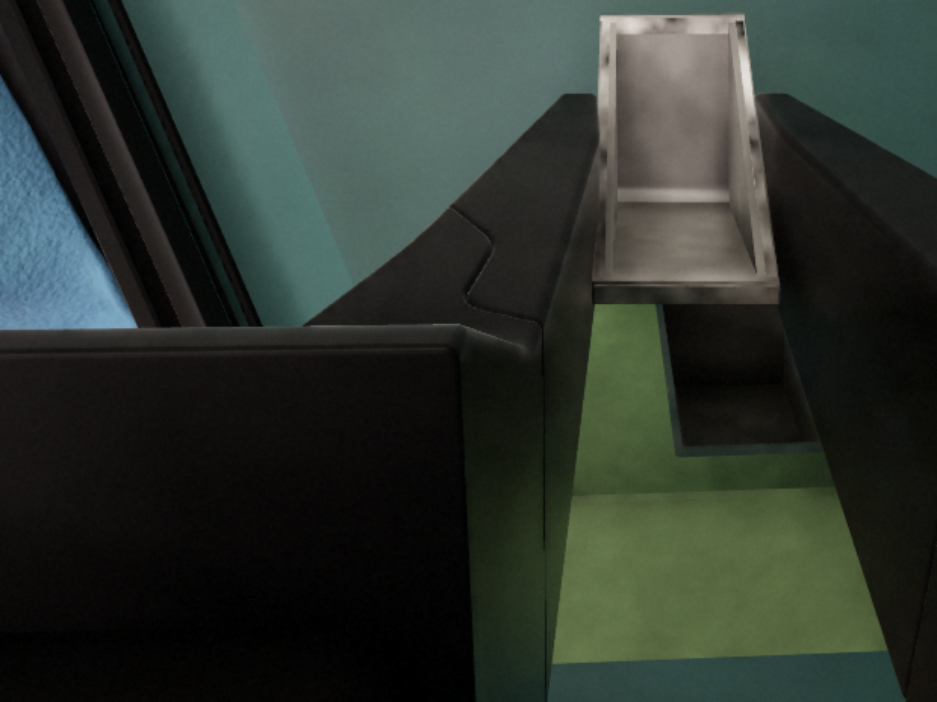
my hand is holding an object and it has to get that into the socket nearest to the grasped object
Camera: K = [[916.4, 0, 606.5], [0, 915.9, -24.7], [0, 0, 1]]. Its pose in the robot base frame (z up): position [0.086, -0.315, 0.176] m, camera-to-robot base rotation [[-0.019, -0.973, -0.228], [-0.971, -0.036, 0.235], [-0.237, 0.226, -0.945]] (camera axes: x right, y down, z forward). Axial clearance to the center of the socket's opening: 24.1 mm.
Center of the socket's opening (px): (740, 358)
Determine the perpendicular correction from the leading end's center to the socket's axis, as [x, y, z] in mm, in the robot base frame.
[0.0, -5.9, -16.7]
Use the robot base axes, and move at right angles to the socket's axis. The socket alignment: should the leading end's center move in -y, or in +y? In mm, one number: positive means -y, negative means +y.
6
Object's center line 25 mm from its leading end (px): (677, 41)
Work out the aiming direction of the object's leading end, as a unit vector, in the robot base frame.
[-0.98, -0.04, 0.21]
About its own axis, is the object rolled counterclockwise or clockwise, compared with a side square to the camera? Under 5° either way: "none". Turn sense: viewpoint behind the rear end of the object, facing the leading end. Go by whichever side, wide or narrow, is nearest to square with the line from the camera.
none
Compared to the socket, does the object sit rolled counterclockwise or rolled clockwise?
Clockwise
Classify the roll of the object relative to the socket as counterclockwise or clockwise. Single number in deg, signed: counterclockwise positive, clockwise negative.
-3
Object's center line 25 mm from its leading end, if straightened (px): (677, 51)
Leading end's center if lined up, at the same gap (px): (743, 197)
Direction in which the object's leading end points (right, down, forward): [0.01, 1.00, 0.01]
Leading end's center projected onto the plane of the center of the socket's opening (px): (678, 437)
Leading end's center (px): (678, 258)
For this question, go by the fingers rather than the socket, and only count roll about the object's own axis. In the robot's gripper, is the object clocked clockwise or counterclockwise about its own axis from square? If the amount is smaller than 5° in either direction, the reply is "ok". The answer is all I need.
ok
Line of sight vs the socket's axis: 54°
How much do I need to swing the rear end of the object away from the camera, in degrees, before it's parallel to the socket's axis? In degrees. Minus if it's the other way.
-12
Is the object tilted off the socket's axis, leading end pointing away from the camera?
No
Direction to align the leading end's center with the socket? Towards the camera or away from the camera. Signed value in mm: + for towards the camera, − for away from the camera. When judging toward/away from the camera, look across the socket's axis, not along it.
-16
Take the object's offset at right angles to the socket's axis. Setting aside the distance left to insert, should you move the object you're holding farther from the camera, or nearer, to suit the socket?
Farther
